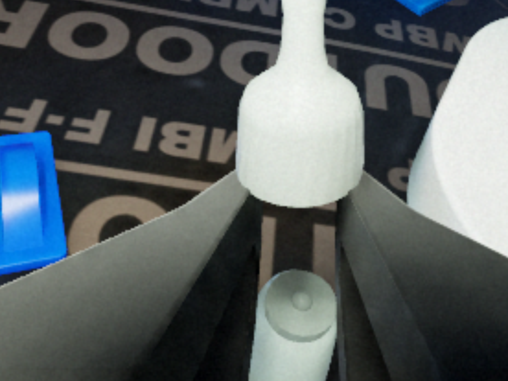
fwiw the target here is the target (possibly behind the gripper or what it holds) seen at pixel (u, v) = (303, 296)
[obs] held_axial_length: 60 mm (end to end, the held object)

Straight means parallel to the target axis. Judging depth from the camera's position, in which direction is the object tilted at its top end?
Away from the camera's position
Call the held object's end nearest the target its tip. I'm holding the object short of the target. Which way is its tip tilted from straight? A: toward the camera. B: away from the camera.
A
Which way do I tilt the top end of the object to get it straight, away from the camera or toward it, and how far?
Toward the camera, 10 degrees
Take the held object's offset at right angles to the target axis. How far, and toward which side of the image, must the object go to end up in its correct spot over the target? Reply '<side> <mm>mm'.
right 7mm
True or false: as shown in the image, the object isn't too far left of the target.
False
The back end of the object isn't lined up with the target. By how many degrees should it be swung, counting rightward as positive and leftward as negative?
+13°
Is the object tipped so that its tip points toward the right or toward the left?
Its tip points toward the right.
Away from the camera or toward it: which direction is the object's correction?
Away from the camera.
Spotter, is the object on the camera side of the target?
Yes
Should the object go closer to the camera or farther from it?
Farther
